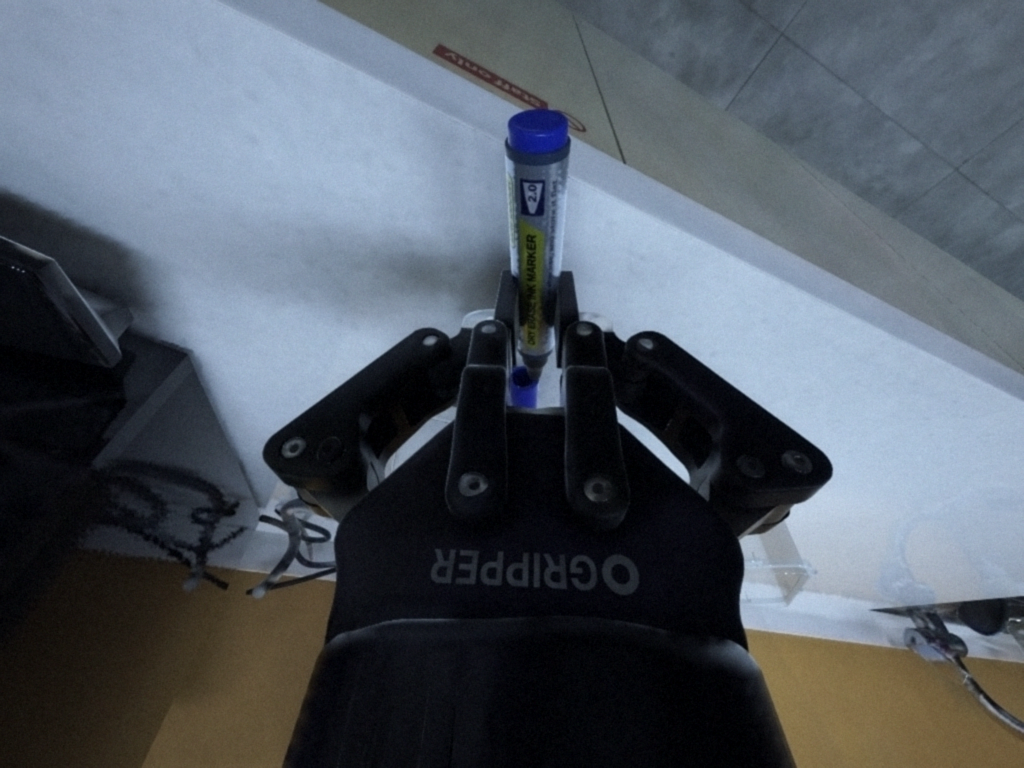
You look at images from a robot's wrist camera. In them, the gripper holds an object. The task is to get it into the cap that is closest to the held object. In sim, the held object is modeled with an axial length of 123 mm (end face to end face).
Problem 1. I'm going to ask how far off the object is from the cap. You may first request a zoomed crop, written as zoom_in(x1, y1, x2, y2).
zoom_in(470, 330, 570, 430)
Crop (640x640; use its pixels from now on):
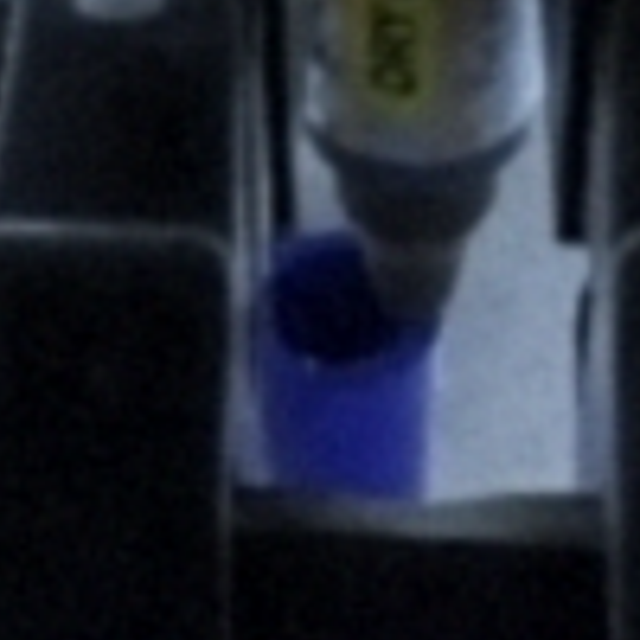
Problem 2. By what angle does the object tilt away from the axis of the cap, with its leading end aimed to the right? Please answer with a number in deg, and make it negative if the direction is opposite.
0
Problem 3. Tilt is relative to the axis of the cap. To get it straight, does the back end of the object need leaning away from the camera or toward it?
Away from the camera
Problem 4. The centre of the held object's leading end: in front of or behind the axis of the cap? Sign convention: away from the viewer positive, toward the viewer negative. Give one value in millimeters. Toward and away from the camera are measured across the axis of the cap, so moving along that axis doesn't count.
-7.8
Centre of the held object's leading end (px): (414, 333)
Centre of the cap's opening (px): (340, 306)
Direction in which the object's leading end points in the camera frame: [0.04, 0.57, 0.82]
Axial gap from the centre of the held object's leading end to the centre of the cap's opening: 5.9 mm
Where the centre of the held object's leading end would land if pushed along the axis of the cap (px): (413, 375)
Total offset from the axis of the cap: 10.1 mm
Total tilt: 4°
